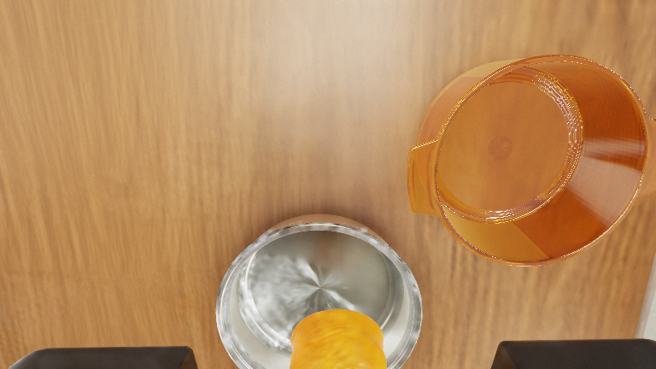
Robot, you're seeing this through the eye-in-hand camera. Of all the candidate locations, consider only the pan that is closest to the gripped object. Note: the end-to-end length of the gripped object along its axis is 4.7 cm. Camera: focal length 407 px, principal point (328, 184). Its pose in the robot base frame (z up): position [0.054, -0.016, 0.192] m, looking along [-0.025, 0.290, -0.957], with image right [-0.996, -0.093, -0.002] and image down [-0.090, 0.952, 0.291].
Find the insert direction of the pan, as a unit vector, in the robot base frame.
[0.00, 0.00, -1.00]
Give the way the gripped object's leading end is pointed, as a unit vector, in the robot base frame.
[0.03, -0.25, -0.97]
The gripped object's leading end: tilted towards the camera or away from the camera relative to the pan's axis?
Towards
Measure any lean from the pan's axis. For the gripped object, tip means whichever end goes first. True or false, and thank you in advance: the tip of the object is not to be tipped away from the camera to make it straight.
False
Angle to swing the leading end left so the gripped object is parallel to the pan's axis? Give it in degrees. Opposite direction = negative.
0
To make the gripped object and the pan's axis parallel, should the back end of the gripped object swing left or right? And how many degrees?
0 deg
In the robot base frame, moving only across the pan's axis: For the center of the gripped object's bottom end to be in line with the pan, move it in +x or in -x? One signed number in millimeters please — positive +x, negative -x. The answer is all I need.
7.3
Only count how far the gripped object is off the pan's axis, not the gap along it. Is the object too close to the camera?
Yes.
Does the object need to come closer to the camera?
No.
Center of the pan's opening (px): (319, 319)
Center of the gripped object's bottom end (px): (337, 339)
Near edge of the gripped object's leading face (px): (338, 307)
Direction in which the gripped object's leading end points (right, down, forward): [0.00, -0.52, 0.85]
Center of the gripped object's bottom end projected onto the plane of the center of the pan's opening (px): (336, 308)
